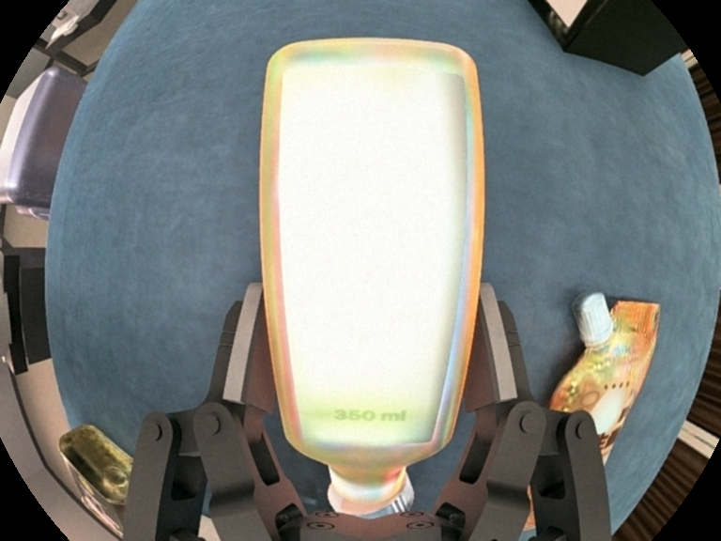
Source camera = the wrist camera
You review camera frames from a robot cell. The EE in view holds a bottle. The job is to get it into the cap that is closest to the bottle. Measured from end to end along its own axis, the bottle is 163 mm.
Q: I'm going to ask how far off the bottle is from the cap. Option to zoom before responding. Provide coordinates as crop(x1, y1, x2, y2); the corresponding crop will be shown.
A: crop(160, 161, 540, 541)
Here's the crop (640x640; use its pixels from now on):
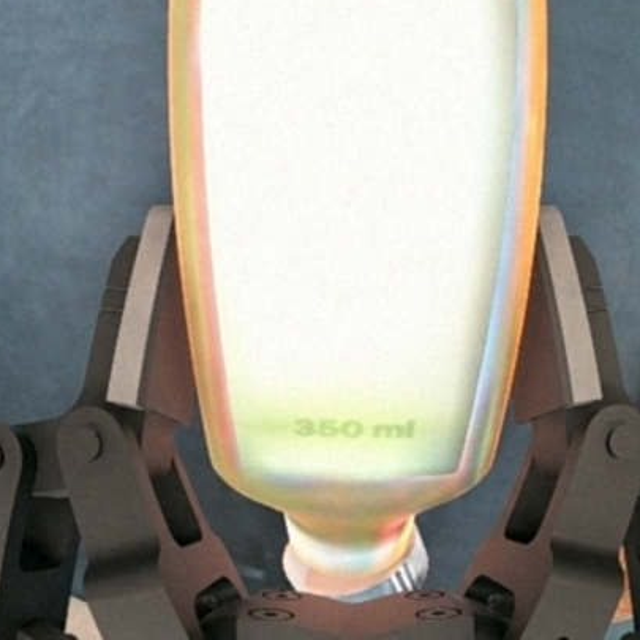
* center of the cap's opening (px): [348, 544]
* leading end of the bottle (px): [349, 530]
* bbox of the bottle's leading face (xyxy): [289, 489, 408, 577]
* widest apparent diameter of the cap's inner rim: 128 px
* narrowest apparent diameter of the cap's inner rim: 82 px
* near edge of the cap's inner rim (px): [368, 584]
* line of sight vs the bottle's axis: 36°
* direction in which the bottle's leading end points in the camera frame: [0.00, 0.98, 0.20]
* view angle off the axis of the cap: 46°
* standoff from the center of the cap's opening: 7 mm
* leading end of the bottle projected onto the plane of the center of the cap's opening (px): [356, 546]
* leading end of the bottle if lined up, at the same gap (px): [340, 528]
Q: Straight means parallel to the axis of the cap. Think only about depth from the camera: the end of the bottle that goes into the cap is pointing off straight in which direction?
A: Away from the camera
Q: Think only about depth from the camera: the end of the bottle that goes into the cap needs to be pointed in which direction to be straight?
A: Toward the camera
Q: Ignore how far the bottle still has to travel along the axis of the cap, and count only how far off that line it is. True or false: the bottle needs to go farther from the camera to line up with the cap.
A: True
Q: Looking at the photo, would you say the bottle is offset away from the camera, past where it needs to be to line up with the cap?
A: No
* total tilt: 21°
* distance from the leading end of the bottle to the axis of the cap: 3 mm
